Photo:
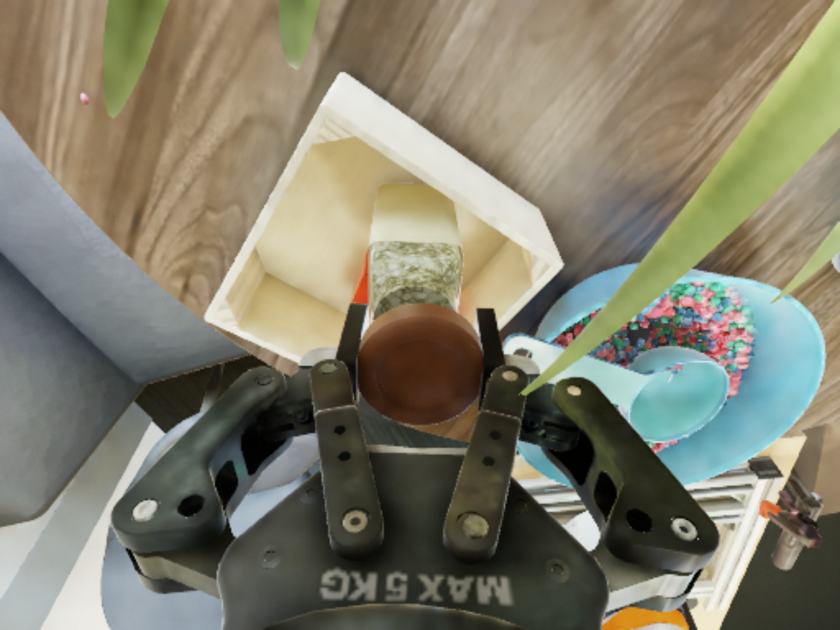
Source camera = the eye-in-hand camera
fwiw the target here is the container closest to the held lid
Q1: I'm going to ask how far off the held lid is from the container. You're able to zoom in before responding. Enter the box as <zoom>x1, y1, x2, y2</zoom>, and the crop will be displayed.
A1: <zoom>310, 200, 540, 430</zoom>
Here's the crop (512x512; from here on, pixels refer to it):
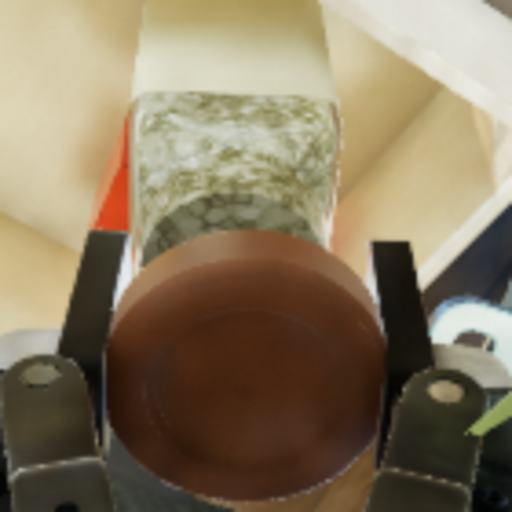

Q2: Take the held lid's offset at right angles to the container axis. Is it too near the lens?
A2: Yes

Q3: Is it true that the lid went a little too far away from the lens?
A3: No

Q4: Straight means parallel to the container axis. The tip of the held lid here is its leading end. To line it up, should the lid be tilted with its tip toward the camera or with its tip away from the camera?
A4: Tilt it 8° with its tip toward the camera.

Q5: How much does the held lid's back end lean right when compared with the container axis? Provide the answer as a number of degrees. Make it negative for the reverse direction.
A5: 0
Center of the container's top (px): (232, 273)
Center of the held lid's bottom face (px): (245, 350)
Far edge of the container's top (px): (232, 350)
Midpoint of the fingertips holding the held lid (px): (249, 275)
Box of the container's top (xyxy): [132, 190, 332, 348]
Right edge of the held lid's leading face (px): (385, 350)
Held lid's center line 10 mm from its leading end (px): (246, 386)
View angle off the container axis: 37°
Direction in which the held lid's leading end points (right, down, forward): [0.00, -0.48, 0.88]
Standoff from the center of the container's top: 27.8 mm
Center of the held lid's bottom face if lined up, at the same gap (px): (231, 377)
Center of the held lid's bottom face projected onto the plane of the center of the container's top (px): (245, 249)
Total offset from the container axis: 6.1 mm
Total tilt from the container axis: 8°
